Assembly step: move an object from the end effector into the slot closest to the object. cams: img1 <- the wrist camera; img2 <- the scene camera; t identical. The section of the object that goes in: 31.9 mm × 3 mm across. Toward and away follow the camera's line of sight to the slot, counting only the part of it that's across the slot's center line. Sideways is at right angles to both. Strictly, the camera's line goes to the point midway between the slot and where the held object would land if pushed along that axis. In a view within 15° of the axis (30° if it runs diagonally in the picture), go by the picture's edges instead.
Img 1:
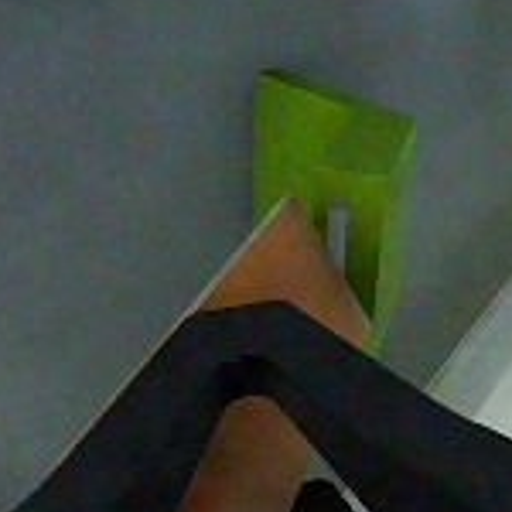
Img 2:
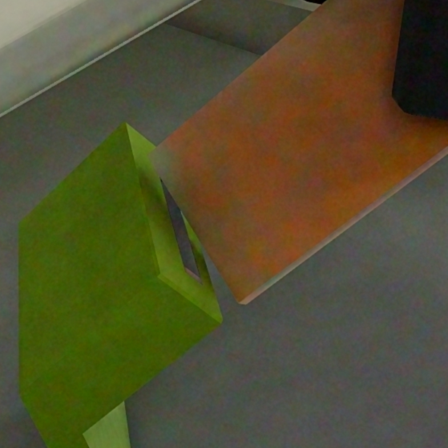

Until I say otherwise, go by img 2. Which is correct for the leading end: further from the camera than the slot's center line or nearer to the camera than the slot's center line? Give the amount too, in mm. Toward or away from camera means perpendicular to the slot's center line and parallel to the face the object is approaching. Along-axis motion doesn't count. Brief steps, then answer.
Img 2: leading end at (193, 227), slot at (176, 216)
Img 1: leading end at (328, 262), slot at (333, 278)
Let g be the gap along the axis, d the offset away from img 2's camera, and s the offset downward in img 2
s ≈ 3.4 mm
In img 2 it looks 0.8 mm out along the axis: 0.95 g + 0.3 d = 0.8
In img 1 it looks -2.3 mm out along the axis: 0.61 g + 0.77 d - 0.17 s = -2.3
Solving: g = 2.1 mm, d = -3.9 mm
Answer: 3.9 mm nearer
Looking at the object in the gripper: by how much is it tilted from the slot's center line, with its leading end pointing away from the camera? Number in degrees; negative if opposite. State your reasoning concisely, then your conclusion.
Leading end at (193, 227)
30 mm back along its center line: (333, 114)
If it were straight, that would be at (328, 110)
The difference has a component of 0.1 px further from the camera
At about 0.67 px/mm, that's 0.1 / 0.67 = 0.1 mm
Its back end leans asin(0.1 / 30) = 0° that way
Answer: 0
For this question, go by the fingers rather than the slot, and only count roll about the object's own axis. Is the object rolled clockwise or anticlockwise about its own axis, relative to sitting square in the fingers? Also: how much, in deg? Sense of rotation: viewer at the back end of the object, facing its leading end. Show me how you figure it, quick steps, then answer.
Across its leading end, its midline runs from (148, 158) to (242, 304)
Square in the fingers, that would run from (172, 173) to (217, 291)
So it's rolled about 27° anticlockwise
Answer: 27° anticlockwise
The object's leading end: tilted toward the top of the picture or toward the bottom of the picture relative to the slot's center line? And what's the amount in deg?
2° up
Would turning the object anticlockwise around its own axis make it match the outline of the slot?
No
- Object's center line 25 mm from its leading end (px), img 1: (281, 338)
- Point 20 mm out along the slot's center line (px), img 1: (302, 339)
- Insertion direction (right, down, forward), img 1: [0.31, -0.41, 0.86]
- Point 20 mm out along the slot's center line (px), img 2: (260, 141)
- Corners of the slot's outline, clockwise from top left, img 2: (156, 163), (170, 174), (200, 278), (184, 266)
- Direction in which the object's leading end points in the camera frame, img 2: [-0.68, 0.62, 0.38]
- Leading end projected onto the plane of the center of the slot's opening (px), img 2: (184, 235)
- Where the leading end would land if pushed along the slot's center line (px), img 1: (331, 256)
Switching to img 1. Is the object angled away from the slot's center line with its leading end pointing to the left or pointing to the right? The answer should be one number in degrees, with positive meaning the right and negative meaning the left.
2
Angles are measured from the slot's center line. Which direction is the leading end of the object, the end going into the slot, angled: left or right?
right
